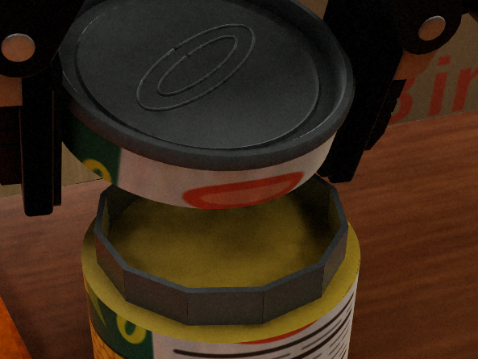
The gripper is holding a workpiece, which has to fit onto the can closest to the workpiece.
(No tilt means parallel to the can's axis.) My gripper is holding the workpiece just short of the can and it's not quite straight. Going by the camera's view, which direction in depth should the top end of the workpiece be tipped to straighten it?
Away from the camera
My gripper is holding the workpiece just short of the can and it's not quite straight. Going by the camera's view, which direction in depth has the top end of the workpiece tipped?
Toward the camera
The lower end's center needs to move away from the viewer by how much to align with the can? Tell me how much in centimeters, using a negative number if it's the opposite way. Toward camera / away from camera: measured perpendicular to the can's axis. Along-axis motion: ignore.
-1.14
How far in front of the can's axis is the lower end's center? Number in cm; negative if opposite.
-1.14
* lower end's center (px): (192, 99)
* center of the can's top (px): (219, 209)
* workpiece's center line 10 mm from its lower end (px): (199, 63)
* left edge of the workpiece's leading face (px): (48, 83)
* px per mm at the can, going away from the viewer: 2.6
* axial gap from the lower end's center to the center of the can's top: 2.14 cm
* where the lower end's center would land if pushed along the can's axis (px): (194, 181)
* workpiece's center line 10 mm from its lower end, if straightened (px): (191, 57)
